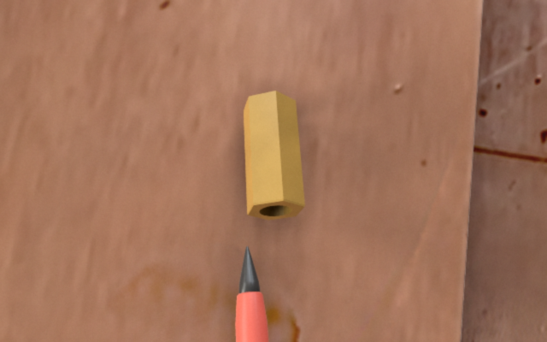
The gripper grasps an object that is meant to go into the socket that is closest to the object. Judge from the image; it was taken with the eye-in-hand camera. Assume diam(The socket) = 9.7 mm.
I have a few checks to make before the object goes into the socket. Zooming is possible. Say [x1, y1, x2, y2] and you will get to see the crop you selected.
[130, 112, 360, 342]
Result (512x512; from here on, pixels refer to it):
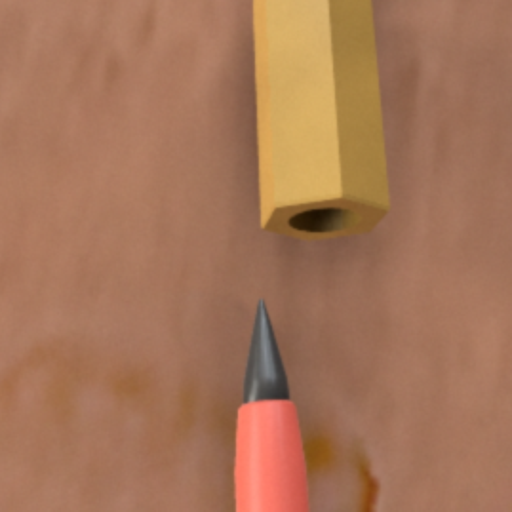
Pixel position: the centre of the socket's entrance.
(324, 220)
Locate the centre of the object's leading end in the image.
(261, 299)
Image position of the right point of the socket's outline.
(361, 218)
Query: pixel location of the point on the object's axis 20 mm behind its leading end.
(269, 457)
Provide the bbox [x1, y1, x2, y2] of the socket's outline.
[288, 208, 361, 232]
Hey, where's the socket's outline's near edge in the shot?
(325, 208)
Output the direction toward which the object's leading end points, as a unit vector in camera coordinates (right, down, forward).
[-0.08, -0.92, 0.39]
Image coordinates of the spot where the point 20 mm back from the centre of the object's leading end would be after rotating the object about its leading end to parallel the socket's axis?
(266, 457)
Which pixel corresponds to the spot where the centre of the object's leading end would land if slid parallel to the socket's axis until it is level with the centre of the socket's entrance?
(258, 232)
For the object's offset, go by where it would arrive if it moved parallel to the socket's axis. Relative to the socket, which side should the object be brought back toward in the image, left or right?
Right
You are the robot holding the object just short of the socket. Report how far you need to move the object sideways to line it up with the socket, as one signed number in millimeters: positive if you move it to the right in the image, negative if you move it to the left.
+8.9 mm
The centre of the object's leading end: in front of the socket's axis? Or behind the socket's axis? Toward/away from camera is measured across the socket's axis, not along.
behind
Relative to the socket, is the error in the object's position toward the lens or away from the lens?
Away from the lens
